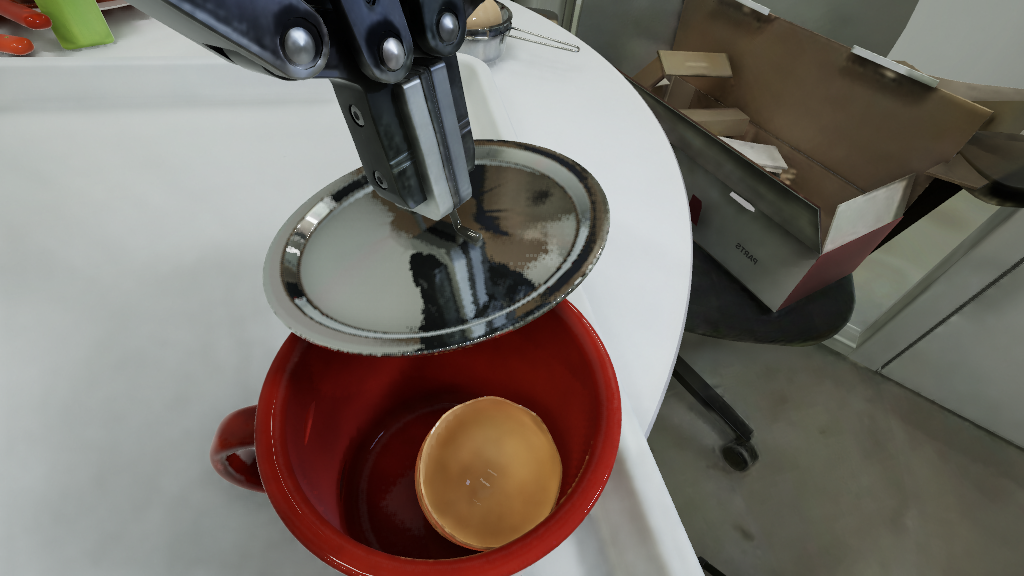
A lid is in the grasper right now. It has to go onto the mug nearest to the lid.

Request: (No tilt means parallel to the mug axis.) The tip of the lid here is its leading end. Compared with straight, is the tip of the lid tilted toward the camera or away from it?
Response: The tip is tilted 7° toward the camera.
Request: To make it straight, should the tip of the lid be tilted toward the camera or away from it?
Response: The tip should be tilted 7° away from the camera.
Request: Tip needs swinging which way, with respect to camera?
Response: Away from the camera.
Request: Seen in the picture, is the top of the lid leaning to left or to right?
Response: left
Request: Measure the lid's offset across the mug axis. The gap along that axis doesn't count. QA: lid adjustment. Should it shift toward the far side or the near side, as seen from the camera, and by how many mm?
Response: Near side, 44.1 mm
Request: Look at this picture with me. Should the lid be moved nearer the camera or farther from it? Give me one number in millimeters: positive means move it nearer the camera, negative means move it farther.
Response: +44.1 mm
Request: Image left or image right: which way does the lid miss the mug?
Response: Image left
